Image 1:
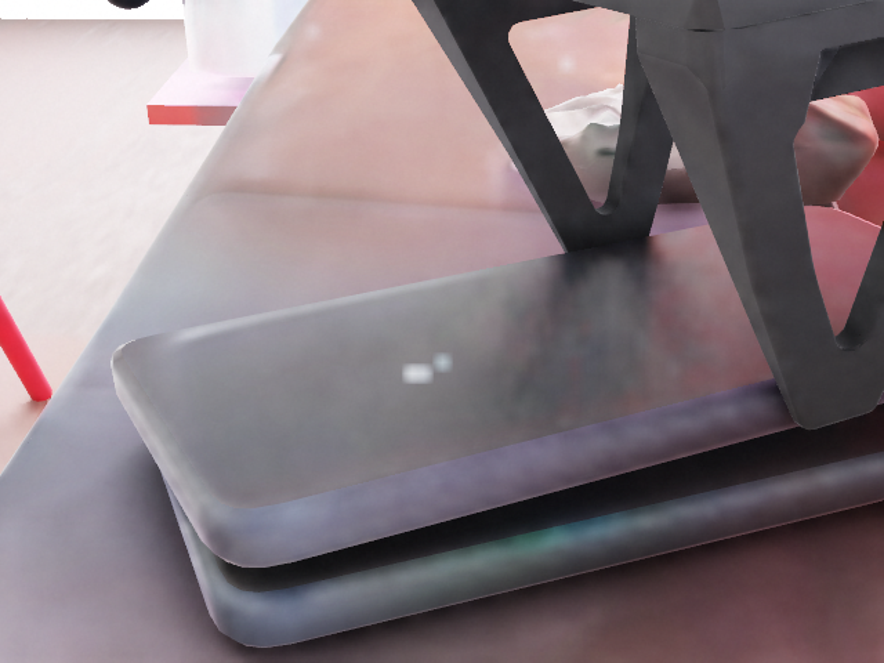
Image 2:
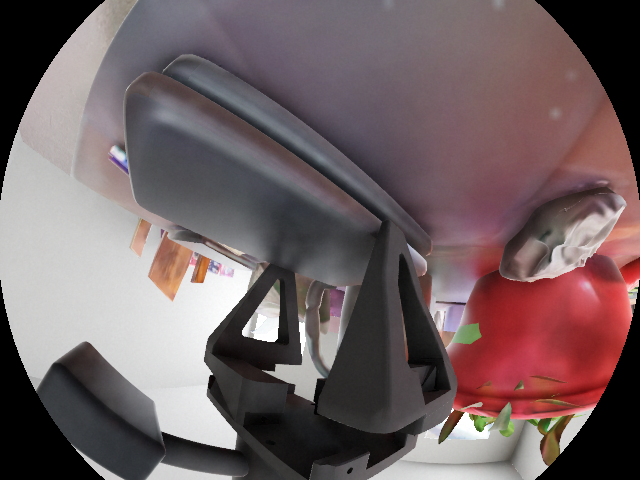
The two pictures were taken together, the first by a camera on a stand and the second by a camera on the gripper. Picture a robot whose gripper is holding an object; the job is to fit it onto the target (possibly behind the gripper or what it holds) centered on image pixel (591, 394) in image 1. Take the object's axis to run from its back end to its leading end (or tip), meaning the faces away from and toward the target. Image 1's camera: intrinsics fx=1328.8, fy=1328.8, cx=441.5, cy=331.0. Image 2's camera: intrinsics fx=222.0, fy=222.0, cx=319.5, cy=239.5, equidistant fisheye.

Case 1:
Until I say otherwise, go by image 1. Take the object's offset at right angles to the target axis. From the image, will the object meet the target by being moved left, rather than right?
No
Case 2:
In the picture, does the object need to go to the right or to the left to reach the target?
It needs to go to the right.
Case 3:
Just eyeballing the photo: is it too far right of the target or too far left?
It's too far left.
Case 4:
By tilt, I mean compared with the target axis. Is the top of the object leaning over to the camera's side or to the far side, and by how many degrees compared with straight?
To the far side, 6 degrees.
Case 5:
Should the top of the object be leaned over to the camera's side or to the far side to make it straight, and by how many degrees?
To the camera's side, 6 degrees.
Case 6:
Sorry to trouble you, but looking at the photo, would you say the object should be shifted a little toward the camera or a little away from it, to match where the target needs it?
away
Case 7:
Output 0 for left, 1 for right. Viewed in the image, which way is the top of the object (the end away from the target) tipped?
0
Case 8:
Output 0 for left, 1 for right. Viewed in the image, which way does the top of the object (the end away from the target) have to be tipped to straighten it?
1
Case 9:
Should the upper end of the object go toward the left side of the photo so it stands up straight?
No
